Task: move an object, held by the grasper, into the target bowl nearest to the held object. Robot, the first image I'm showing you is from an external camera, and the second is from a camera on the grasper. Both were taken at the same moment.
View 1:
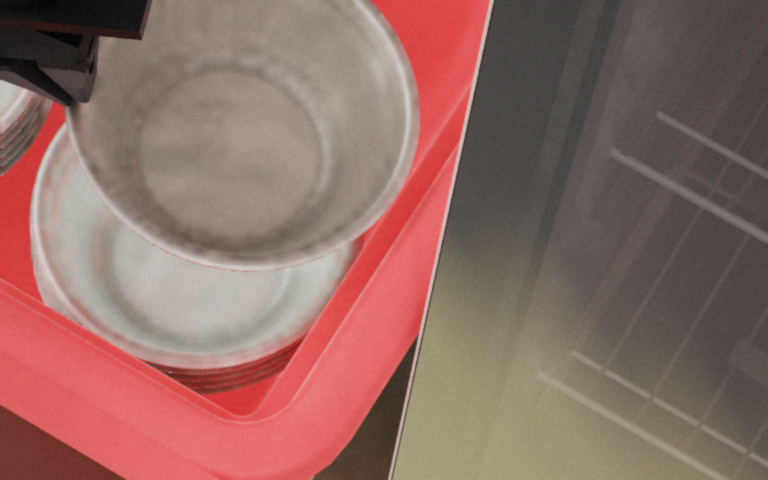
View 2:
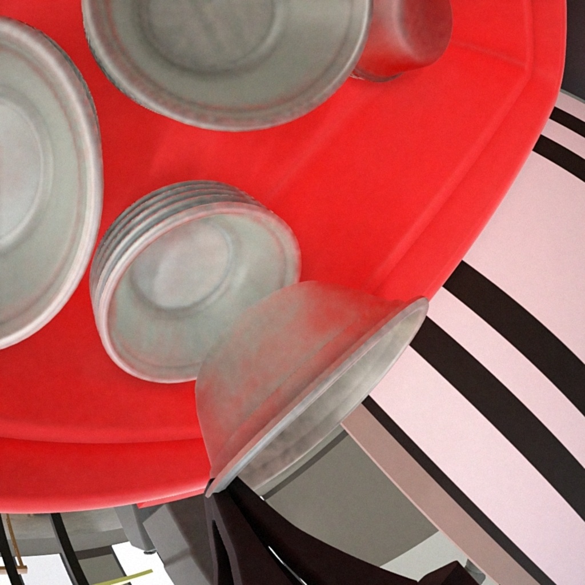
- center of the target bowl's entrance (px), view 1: (200, 210)
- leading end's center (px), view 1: (228, 154)
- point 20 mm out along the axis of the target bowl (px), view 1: (200, 192)
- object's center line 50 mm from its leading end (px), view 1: (242, 107)
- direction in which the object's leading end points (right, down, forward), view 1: [-0.17, 0.37, 0.92]
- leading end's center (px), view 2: (265, 345)
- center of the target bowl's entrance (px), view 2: (212, 310)
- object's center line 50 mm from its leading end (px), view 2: (325, 409)
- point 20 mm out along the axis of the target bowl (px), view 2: (226, 331)
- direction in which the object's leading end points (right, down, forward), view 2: [-0.65, -0.59, 0.48]
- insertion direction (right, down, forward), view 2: [-0.58, -0.59, 0.56]
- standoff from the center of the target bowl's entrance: 44 mm
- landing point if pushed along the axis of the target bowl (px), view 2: (229, 298)
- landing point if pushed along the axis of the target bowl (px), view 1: (226, 195)
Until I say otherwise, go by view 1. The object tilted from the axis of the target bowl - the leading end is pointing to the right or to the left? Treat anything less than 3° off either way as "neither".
left
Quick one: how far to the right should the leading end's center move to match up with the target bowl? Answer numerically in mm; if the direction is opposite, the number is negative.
-11
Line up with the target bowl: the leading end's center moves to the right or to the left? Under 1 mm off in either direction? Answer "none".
left
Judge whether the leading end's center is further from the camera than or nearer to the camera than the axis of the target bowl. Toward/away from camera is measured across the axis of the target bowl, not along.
further
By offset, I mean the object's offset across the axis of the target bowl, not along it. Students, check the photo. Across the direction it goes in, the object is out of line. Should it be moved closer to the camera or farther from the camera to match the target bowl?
Closer
